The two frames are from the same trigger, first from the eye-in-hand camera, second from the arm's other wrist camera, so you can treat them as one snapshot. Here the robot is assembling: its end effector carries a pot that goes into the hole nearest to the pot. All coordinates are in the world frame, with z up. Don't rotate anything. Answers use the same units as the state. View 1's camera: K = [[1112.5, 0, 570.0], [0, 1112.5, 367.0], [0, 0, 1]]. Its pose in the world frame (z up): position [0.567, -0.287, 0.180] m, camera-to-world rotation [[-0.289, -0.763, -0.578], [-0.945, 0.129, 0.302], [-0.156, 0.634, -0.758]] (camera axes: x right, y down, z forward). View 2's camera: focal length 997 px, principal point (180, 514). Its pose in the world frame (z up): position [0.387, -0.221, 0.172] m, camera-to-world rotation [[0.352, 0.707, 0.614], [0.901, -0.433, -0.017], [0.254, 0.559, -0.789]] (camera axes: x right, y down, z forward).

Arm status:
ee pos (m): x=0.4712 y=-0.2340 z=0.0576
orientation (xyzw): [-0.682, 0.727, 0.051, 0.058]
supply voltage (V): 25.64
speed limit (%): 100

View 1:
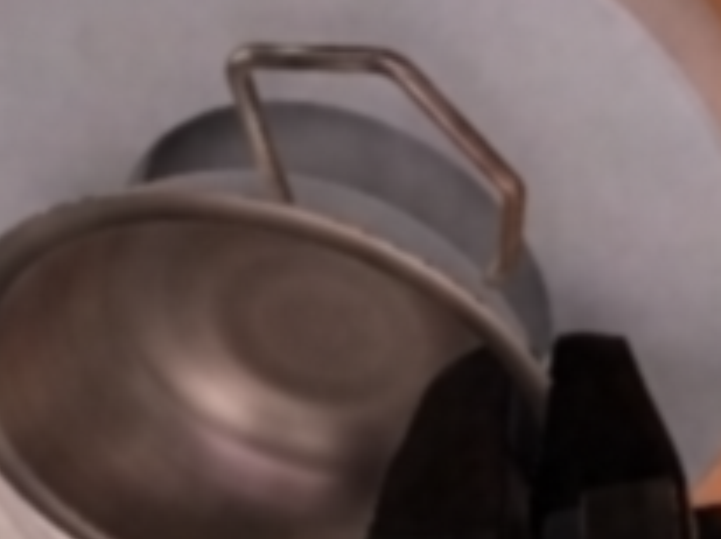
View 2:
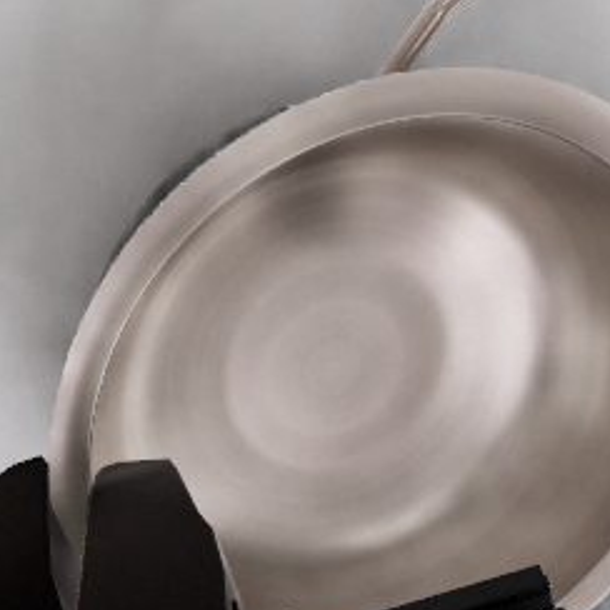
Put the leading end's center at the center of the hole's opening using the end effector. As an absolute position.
x=0.4707 y=-0.2336 z=0.0516
